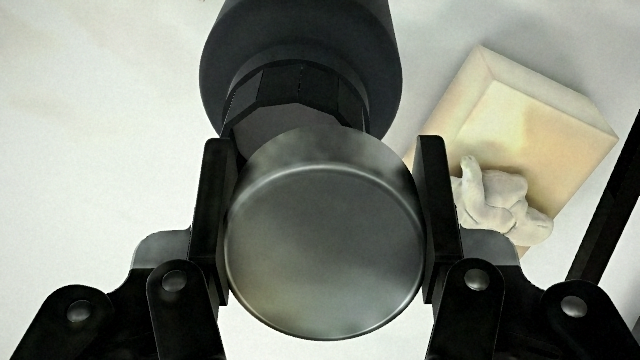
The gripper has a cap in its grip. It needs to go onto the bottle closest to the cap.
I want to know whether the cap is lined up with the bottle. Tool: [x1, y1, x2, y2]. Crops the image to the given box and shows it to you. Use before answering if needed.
[170, 10, 510, 350]
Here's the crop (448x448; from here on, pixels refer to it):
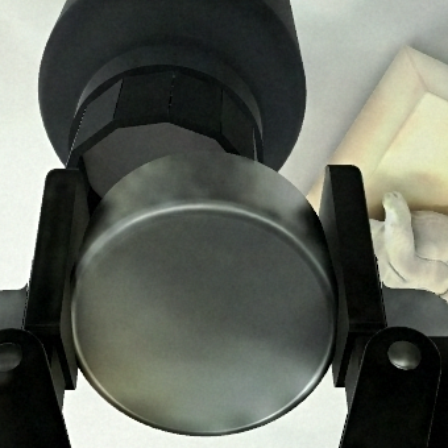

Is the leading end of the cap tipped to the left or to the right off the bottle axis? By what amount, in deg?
right, 1°

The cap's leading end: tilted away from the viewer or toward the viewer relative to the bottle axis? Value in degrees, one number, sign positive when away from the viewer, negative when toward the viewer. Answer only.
8

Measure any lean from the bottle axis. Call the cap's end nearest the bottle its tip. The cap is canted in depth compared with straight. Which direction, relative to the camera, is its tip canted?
Away from the camera

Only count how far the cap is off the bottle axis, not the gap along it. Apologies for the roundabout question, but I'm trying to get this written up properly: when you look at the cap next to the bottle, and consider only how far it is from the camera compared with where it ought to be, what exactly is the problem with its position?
It's too far from the camera

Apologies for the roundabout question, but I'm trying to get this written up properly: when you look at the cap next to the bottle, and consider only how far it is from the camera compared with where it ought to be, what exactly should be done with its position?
Move it closer to the camera
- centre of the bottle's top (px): (159, 206)
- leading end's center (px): (204, 266)
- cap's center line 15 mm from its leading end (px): (202, 303)
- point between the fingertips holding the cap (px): (202, 185)
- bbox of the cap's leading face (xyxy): [82, 150, 329, 370]
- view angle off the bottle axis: 32°
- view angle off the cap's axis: 27°
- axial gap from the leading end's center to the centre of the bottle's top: 15.4 mm
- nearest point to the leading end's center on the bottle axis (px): (154, 246)
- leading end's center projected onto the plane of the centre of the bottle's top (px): (205, 225)
